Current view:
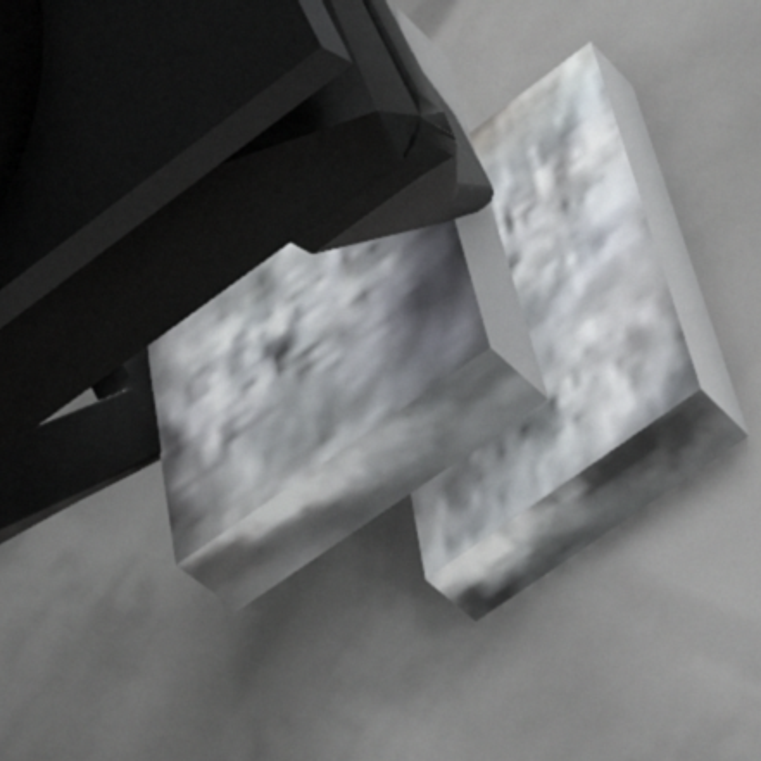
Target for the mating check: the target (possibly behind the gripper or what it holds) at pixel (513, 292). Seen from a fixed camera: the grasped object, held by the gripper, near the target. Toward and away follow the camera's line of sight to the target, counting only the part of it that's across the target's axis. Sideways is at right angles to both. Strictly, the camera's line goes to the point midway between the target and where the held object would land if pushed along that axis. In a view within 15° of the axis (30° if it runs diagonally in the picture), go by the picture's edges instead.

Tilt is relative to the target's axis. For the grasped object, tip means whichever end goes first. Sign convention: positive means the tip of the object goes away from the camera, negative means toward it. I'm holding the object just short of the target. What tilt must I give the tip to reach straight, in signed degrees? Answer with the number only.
-5
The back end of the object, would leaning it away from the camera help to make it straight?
Yes
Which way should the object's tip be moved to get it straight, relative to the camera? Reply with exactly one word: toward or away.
toward
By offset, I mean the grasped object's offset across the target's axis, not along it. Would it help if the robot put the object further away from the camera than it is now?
No
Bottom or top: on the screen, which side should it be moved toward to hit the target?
top
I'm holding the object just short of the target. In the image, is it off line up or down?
down
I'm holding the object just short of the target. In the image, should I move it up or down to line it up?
up
